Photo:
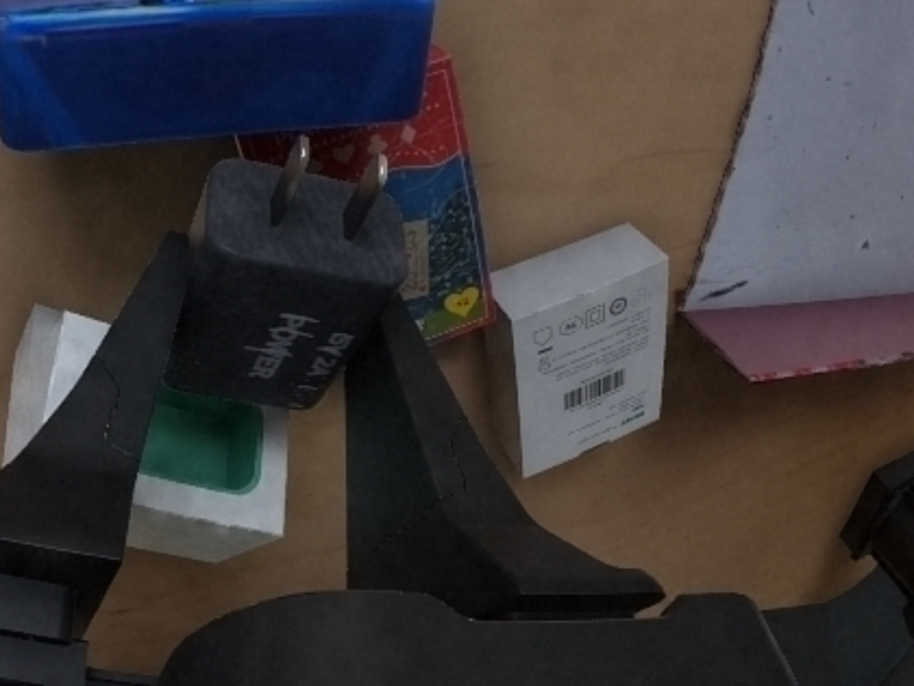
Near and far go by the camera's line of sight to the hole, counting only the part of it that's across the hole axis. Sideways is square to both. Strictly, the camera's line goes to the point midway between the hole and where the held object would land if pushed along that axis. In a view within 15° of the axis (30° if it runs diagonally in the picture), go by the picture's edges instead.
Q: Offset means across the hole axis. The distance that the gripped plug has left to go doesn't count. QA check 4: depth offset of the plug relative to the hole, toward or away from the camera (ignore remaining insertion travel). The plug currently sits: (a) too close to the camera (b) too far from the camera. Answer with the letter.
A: b
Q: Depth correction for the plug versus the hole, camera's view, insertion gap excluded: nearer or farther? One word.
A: nearer
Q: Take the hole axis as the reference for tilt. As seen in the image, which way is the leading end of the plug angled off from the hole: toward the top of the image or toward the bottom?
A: bottom
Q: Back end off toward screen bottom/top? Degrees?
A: Toward screen top, 12°
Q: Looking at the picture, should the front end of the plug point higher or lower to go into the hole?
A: higher
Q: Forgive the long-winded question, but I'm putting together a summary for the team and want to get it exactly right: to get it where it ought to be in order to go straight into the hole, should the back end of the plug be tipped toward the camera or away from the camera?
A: Away
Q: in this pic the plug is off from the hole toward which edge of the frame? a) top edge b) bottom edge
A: a
